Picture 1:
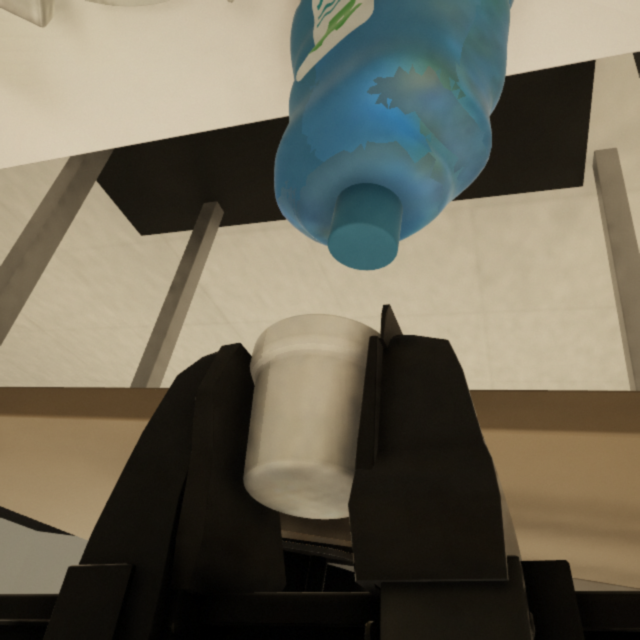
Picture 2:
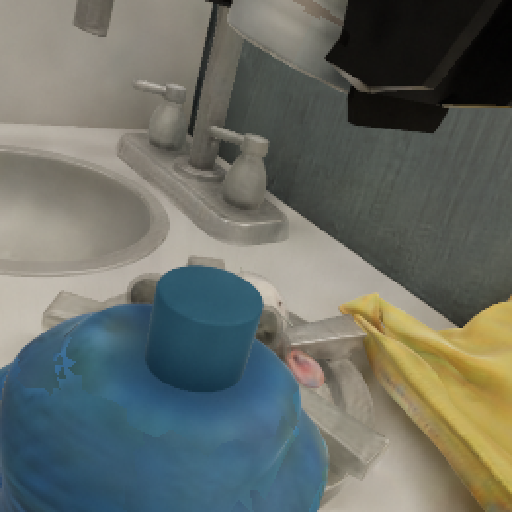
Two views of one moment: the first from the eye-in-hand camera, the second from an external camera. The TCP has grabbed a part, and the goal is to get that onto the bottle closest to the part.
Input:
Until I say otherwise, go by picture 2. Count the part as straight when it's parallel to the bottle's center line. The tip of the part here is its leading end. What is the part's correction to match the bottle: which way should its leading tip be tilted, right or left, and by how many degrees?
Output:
Right, 9 degrees
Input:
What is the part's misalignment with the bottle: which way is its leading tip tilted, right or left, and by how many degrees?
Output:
Left, 9 degrees
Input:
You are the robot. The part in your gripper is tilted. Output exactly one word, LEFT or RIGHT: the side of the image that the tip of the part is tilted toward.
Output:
LEFT
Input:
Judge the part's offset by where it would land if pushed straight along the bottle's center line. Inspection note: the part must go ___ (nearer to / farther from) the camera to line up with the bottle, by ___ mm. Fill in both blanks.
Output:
Nearer to, 5.8 mm
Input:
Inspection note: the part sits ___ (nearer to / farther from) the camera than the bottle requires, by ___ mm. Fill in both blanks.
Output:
Farther from, 5.8 mm
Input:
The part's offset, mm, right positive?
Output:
5.6 mm
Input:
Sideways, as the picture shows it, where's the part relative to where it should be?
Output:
Too far right
